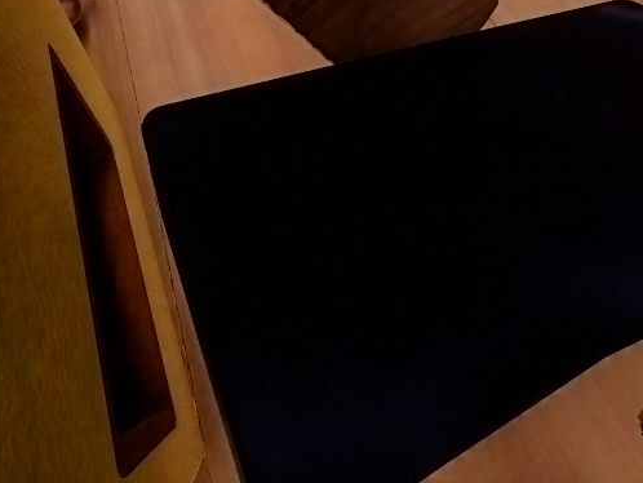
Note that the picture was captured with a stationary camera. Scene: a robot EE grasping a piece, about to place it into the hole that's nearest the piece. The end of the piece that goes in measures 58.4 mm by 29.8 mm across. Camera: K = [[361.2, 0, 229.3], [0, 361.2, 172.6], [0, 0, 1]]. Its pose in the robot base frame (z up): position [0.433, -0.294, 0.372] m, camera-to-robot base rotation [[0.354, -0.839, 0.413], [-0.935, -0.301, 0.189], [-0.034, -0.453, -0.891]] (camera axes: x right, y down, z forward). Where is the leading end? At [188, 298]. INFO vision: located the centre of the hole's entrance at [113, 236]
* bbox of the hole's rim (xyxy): [53, 58, 171, 443]
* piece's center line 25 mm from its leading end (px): [326, 249]
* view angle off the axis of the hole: 77°
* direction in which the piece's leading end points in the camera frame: [-0.94, 0.26, -0.23]
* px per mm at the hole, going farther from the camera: 1.3
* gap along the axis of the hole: 10.9 mm
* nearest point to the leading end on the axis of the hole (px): [168, 217]
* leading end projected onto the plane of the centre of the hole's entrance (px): [120, 323]
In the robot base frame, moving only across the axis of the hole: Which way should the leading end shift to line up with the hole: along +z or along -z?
-z
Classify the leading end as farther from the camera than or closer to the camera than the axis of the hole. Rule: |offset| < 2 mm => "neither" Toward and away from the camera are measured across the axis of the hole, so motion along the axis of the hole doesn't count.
closer
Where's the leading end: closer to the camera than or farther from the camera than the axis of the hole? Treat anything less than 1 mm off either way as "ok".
closer
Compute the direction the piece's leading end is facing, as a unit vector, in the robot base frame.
[-0.65, 0.75, 0.12]
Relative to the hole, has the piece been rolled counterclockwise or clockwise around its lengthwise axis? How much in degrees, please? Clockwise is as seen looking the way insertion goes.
8° clockwise
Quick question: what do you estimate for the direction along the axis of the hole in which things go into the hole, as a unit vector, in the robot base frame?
[-0.64, 0.77, 0.00]
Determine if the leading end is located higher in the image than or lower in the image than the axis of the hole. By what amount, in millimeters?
14.4 mm lower
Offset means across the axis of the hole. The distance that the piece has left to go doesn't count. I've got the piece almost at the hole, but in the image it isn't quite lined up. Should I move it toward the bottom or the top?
top
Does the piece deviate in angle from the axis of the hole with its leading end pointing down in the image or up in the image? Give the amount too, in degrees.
2° up
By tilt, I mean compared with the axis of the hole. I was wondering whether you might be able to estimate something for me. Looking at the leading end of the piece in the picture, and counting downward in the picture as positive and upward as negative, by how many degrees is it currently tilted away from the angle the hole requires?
-2°
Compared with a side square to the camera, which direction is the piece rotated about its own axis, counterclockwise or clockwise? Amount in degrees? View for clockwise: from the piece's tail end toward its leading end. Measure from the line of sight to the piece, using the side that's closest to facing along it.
18° clockwise
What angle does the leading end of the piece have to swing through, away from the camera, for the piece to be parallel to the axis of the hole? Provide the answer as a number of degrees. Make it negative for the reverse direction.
7
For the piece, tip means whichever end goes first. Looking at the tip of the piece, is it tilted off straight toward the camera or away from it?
Toward
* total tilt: 7°
